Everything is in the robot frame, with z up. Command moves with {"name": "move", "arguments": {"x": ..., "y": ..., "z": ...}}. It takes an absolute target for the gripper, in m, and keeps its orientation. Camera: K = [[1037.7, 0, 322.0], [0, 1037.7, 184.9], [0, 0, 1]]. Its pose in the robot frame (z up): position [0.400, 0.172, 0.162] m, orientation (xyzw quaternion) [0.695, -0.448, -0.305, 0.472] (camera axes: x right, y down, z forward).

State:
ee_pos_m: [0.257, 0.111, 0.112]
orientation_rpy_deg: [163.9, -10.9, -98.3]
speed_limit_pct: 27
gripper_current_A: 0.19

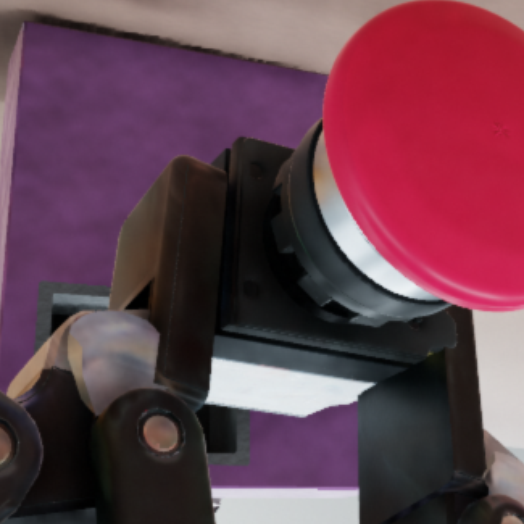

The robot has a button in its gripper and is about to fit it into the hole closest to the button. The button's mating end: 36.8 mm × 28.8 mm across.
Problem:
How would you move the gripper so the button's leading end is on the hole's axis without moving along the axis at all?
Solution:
{"name": "move", "arguments": {"x": 0.257, "y": 0.116, "z": 0.115}}
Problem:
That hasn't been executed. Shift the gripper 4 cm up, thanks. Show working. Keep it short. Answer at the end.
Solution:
Now at [0.257, 0.111, 0.112]
Move by [0.000, 0.000, 0.040]
x: 0.257 + 0.000 = 0.257
y: 0.111 + 0.000 = 0.111
z: 0.112 + 0.040 = 0.152
Answer: {"name": "move", "arguments": {"x": 0.257, "y": 0.111, "z": 0.152}}
